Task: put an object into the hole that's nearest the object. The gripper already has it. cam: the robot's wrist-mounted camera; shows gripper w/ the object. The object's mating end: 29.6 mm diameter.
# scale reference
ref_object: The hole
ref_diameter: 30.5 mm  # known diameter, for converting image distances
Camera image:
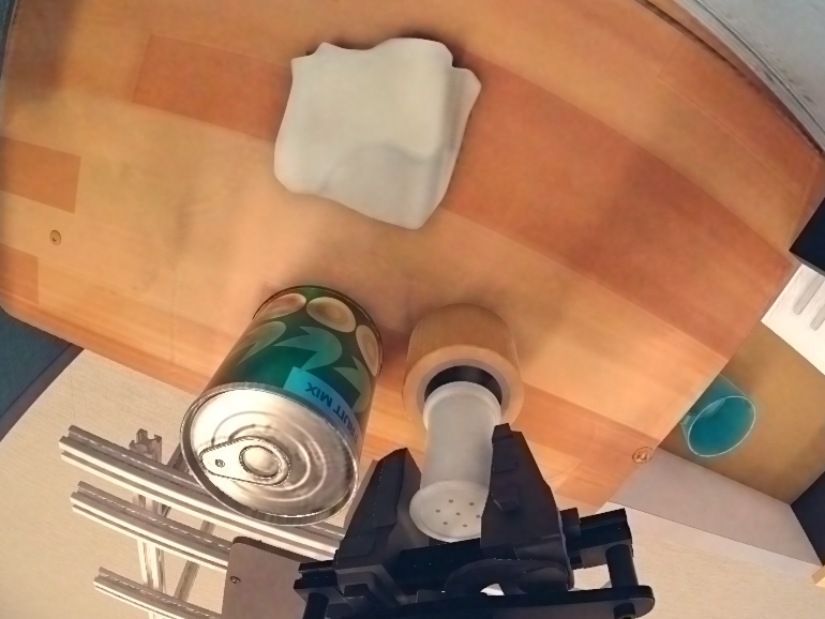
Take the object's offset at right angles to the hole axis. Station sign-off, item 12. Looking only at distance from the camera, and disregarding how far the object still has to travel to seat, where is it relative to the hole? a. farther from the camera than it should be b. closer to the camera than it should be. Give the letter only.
a
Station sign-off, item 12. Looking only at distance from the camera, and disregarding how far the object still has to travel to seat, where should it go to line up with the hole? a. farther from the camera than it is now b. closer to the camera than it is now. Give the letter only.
b
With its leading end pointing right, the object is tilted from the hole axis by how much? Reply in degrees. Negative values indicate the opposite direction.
2
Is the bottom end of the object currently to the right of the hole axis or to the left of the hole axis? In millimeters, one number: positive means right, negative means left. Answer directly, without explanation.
-0.6
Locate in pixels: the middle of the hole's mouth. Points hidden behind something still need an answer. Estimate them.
[463, 398]
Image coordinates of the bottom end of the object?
[462, 411]
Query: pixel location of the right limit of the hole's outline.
[502, 397]
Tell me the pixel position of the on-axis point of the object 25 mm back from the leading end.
[460, 457]
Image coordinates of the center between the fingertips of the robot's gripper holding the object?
[461, 466]
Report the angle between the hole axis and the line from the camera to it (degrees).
36
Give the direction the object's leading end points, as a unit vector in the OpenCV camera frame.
[0.02, -0.62, 0.79]
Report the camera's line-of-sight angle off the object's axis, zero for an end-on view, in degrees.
39
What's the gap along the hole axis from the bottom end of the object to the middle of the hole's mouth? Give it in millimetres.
5.5 mm
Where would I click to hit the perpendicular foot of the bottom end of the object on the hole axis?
[463, 407]
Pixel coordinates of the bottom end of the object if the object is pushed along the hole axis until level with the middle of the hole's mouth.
[461, 403]
